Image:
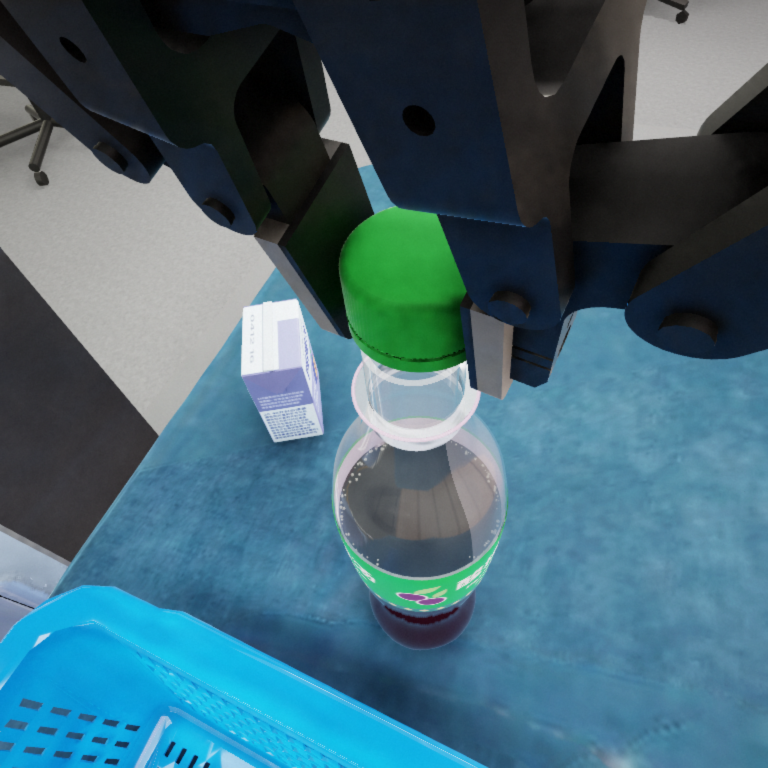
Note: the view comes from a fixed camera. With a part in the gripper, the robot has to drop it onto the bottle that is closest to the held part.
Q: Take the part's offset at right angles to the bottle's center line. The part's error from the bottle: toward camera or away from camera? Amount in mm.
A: Toward camera, 3 mm.

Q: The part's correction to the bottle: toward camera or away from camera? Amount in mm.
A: Away from camera, 3 mm.

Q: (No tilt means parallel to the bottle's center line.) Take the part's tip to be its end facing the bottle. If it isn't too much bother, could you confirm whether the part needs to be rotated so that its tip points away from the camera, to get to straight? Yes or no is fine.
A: No

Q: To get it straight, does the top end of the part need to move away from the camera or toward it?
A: Away

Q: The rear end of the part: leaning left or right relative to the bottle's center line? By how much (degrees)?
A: Left, 1.0 degrees
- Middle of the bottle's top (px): (414, 342)
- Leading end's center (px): (421, 313)
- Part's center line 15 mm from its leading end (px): (419, 257)
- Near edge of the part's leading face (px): (423, 373)
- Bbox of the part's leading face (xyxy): [348, 262, 496, 372]
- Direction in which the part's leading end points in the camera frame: [0.09, 0.56, 0.82]

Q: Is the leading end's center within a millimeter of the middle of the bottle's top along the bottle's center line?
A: No
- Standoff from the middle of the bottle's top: 12 mm
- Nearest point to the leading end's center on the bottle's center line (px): (413, 303)
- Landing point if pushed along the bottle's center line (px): (422, 351)
